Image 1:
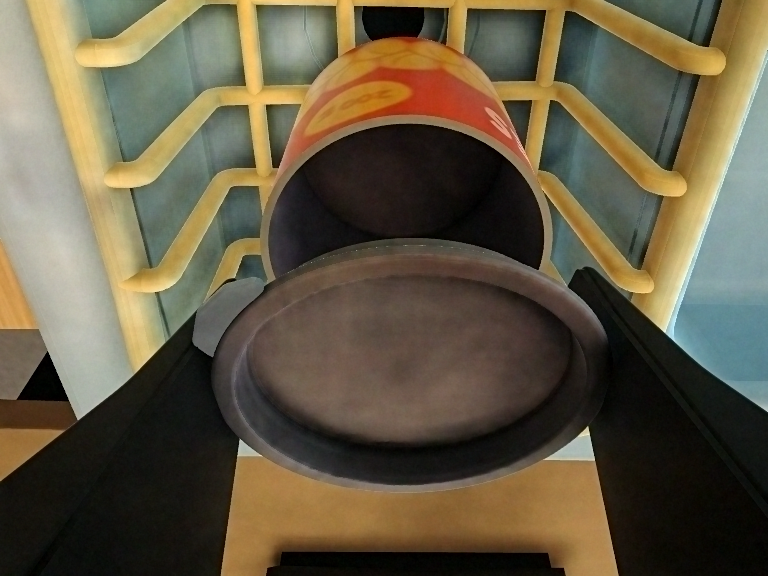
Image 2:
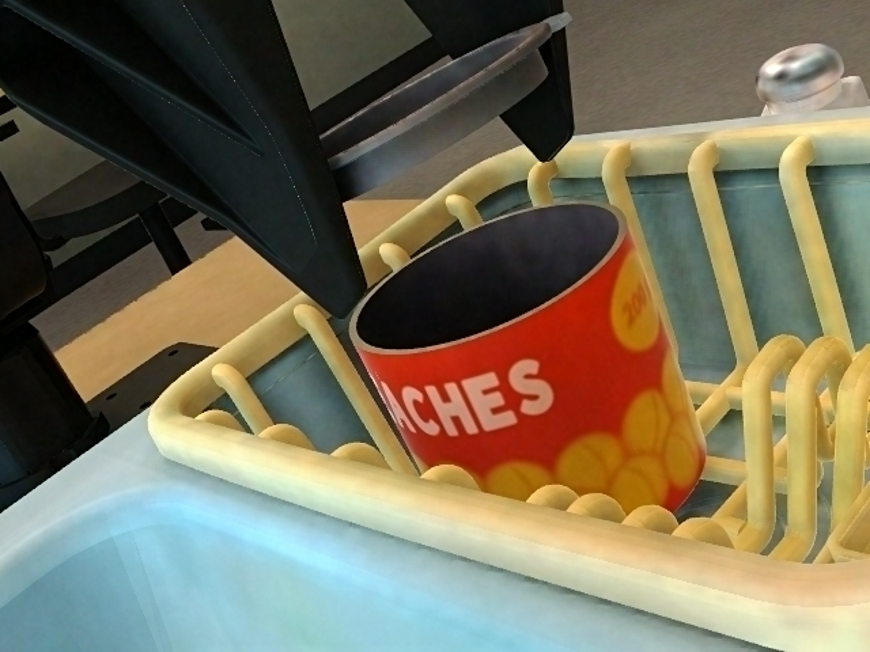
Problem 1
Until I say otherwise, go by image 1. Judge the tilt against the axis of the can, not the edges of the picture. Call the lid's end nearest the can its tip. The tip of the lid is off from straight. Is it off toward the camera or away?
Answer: toward
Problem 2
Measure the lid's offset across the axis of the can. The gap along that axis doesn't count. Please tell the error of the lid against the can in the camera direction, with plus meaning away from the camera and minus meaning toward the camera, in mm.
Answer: +2.9 mm
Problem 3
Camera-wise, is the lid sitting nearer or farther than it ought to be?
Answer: farther
